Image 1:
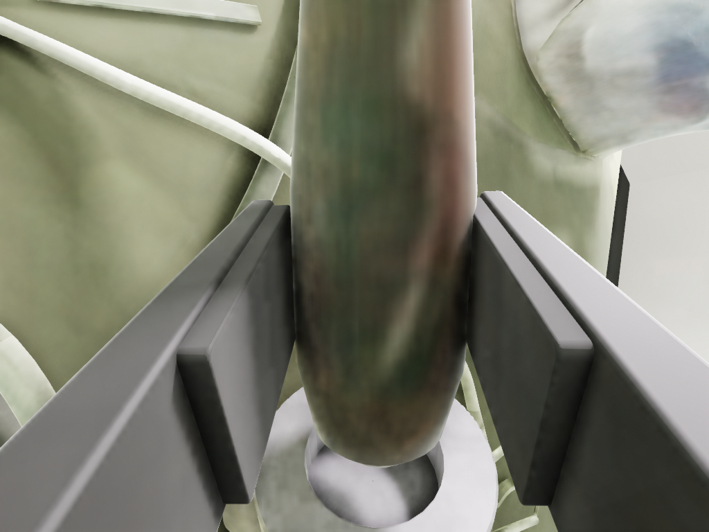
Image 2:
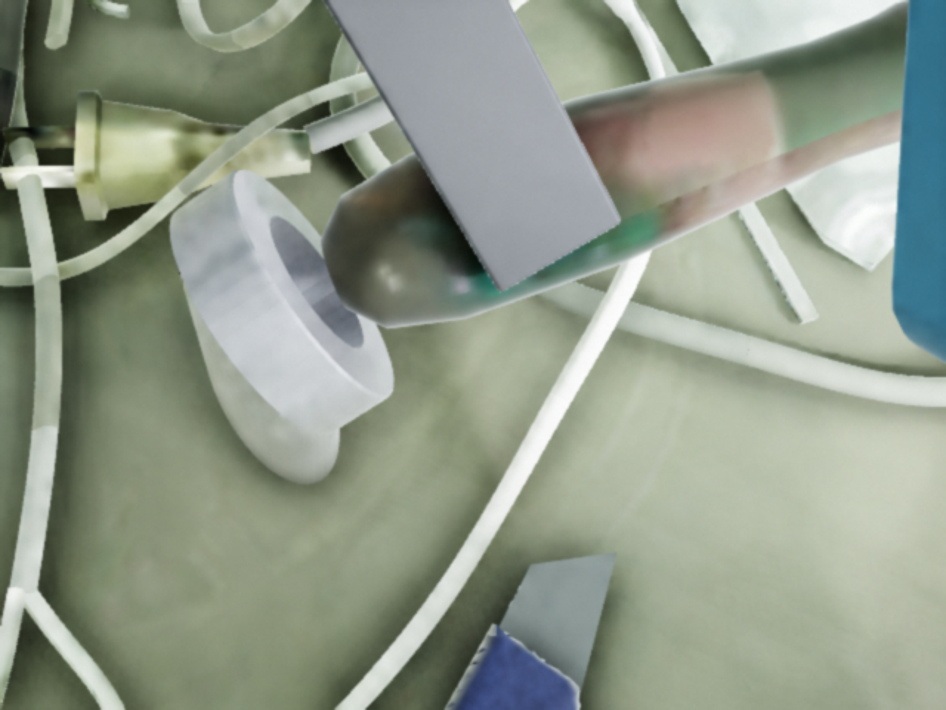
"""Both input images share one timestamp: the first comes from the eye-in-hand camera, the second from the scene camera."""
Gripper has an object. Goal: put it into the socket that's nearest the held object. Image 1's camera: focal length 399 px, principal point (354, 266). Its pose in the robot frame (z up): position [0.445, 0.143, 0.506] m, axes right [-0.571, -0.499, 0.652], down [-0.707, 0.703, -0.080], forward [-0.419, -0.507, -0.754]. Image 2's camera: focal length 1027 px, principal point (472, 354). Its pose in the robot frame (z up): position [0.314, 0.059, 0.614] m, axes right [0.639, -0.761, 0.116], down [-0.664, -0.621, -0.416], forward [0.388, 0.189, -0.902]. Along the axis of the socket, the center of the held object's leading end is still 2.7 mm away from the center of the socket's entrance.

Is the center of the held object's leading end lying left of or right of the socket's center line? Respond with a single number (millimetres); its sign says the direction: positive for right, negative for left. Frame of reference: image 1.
+0.7

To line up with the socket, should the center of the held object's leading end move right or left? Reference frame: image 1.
Left

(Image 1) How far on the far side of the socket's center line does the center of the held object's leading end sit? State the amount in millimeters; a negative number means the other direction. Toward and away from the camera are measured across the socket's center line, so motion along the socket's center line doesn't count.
-0.1

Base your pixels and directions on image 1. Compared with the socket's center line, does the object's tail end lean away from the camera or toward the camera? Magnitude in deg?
15° away

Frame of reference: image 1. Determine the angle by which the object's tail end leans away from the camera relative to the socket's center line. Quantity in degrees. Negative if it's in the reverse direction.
+15
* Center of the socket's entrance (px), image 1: (373, 453)
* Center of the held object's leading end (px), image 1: (377, 445)
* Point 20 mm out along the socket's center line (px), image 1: (376, 387)
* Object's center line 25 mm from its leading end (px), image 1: (379, 337)
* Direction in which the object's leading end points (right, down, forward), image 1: [0.00, 0.96, 0.28]
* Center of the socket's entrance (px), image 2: (318, 282)
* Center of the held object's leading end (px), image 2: (329, 275)
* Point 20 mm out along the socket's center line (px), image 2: (405, 224)
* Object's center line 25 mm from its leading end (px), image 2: (455, 231)
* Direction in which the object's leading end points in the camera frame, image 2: [-0.95, 0.32, 0.05]
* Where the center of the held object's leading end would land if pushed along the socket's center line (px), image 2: (317, 282)
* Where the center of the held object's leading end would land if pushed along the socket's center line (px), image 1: (377, 453)

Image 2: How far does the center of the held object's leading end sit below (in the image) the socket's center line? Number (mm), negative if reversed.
+0.1

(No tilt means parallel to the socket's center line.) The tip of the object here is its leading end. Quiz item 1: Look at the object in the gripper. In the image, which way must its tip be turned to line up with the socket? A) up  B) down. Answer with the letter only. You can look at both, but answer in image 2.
B

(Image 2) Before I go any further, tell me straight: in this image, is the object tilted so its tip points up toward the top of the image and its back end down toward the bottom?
Yes

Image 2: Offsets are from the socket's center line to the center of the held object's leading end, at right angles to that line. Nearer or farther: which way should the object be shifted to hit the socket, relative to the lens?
Farther
